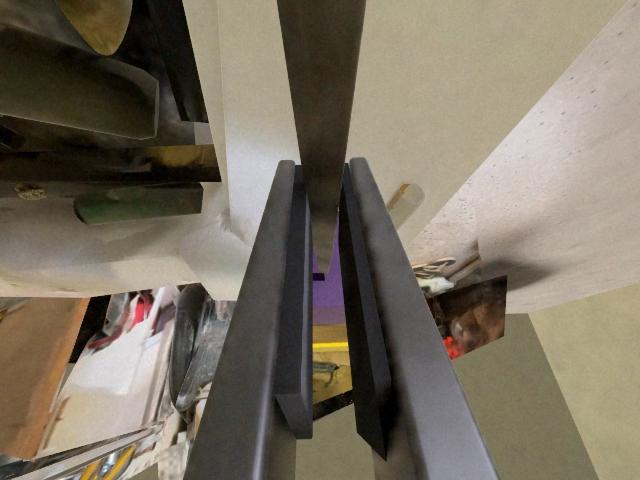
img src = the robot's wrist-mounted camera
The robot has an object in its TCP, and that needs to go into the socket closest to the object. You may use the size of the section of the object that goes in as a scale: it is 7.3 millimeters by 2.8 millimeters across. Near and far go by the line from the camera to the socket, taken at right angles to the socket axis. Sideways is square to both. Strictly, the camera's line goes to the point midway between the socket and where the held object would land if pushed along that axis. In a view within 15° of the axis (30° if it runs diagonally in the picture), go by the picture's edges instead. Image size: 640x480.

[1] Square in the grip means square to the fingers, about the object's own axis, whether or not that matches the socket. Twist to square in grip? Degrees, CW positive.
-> -10.5°

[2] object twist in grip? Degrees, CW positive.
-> +10.5°

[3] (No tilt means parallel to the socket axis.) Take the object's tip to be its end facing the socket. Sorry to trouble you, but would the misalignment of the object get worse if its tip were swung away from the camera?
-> Yes

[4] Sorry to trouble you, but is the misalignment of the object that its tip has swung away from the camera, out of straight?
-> Yes

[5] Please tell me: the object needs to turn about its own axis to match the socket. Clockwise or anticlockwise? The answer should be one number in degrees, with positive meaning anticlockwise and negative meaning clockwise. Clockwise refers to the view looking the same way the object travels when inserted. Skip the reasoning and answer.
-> 11.1

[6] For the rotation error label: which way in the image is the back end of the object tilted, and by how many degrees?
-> Left, 4.8°

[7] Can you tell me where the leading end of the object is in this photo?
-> (323, 271)

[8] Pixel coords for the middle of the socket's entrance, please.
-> (317, 276)

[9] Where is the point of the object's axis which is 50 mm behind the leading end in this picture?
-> (323, 252)

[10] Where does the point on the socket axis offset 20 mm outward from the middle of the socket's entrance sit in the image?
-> (323, 264)

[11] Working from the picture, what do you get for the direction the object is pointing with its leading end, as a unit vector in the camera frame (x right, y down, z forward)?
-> [0.01, 0.28, 0.96]

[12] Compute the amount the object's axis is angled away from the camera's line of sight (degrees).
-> 9.5°

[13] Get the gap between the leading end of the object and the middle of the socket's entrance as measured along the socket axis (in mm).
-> 10.8 mm

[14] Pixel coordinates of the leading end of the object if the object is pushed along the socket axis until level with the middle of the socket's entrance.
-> (320, 277)

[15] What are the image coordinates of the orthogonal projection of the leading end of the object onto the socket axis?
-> (320, 270)

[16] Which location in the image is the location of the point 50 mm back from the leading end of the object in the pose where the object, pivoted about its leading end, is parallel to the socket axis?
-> (346, 230)

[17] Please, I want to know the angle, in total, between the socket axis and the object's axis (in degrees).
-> 17.7°
